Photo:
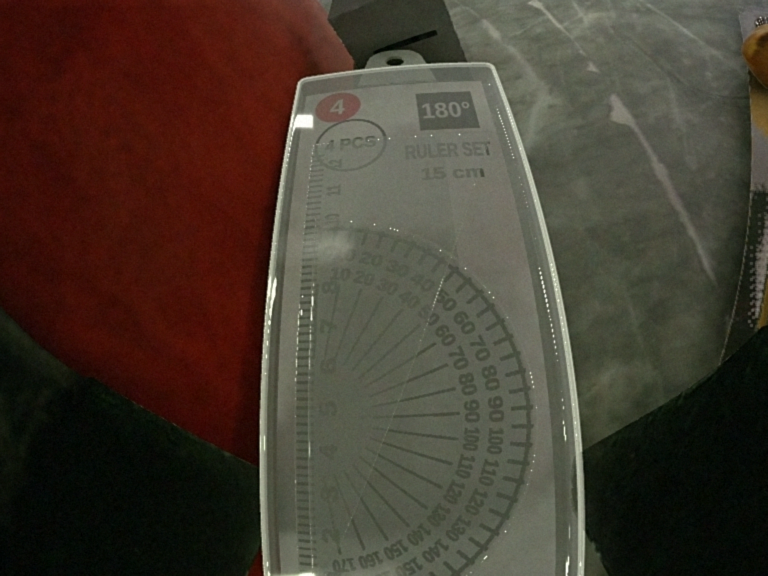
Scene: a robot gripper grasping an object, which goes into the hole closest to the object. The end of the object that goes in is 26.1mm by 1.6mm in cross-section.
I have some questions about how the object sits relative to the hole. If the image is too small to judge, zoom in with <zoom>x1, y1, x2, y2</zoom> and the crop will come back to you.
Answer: <zoom>270, 0, 510, 240</zoom>
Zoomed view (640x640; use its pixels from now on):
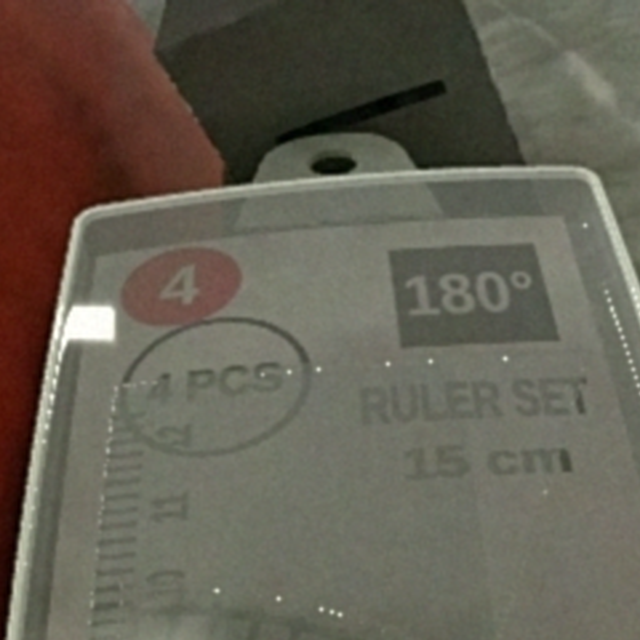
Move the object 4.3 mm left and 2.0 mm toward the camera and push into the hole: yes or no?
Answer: No. That move goes the wrong way. Turn the object 18 degrees counterclockwise, as seen from its rear end. Shift the object 4.3 mm right and 2.0 mm toward the camera. Then push it straight in.
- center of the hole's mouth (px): [359, 113]
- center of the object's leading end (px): [332, 137]
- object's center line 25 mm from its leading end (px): [339, 234]
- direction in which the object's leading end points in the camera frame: [-0.02, -0.93, 0.38]
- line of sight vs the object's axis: 32 degrees
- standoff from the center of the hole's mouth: 3.5 mm
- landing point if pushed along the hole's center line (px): [331, 126]
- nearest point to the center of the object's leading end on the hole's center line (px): [360, 124]
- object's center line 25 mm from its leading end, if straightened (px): [337, 229]
